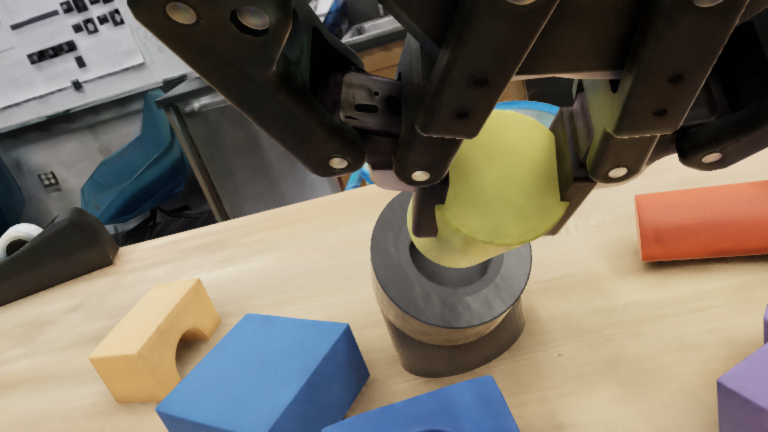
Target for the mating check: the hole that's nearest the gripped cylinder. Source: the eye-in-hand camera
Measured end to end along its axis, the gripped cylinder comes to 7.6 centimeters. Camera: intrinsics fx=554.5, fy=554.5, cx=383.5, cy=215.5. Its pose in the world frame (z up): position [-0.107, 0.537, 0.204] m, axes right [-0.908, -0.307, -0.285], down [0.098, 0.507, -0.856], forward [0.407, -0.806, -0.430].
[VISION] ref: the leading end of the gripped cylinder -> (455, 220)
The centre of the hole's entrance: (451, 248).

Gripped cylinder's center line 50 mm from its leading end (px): (480, 193)
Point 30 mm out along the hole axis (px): (459, 222)
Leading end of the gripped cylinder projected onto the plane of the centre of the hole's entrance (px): (443, 260)
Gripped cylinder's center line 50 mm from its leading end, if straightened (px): (476, 154)
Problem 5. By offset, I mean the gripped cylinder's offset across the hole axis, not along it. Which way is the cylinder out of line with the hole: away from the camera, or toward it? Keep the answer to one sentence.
It is out of line toward the camera.
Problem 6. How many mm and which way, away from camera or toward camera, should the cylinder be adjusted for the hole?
7.2 mm away from the camera.
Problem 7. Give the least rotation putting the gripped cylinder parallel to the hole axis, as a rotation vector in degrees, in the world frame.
[13, 5, 4]
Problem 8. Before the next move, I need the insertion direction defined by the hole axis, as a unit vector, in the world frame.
[0.42, -0.51, -0.75]
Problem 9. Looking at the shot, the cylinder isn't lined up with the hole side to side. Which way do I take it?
Right
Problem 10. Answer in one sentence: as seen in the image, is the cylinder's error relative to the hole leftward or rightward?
Its error is leftward.
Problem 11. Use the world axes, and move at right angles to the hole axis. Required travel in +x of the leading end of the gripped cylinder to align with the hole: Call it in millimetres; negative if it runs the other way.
-3.2
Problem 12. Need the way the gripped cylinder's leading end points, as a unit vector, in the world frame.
[0.44, -0.69, -0.57]
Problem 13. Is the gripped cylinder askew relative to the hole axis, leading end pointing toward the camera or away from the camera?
Away
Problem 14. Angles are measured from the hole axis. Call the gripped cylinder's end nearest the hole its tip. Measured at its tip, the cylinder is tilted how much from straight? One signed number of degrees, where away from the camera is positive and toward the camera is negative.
+14°
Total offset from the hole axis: 7.5 mm
